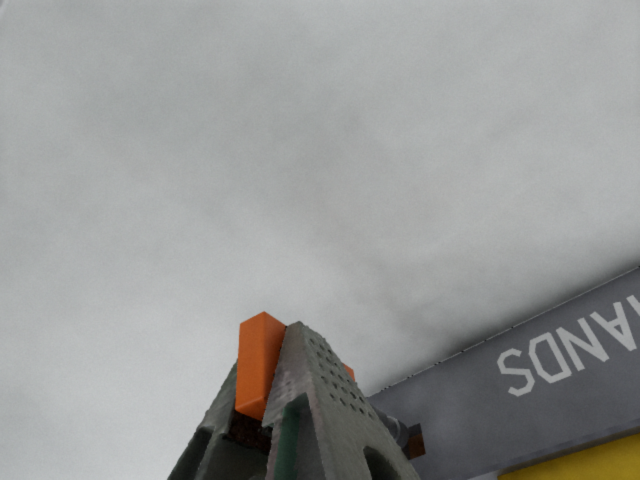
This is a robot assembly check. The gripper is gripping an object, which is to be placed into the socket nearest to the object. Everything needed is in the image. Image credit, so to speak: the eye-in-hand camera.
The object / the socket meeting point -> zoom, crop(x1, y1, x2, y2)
crop(360, 380, 460, 480)
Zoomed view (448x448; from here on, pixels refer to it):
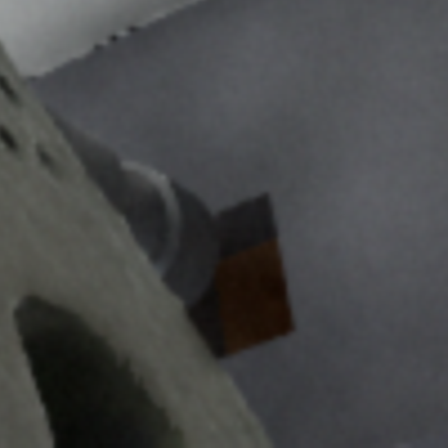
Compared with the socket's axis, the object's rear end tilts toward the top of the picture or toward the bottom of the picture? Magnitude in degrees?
down, 1°
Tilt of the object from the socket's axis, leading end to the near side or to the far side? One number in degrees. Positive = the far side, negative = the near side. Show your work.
If it were straight, the object would be seen about 42° from end-on
It's seen about 29° from end-on
Its rear end leans 42 - 29 = 13° to the near side, so its leading end points to the far side
=> 13
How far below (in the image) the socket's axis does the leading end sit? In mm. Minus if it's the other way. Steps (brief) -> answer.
Leading end at (168, 250), socket at (226, 281)
Gap along the axis ≈ 6.9 mm
Pushed straight in, it lands at (230, 284)
Its miss has a component of 1.3 px toward the bottom of the picture
Scale that way ≈ 15.37 px/mm
Offset = 1.3 / 15.37 = 0.1 mm
=> 0.1
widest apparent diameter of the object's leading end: 129 px
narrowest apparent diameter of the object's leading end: 108 px
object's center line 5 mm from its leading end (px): (133, 231)
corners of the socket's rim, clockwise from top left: (162, 235), (270, 191), (295, 331), (181, 373)
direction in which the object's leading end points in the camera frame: [0.57, 0.54, 0.62]
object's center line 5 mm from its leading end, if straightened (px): (121, 223)
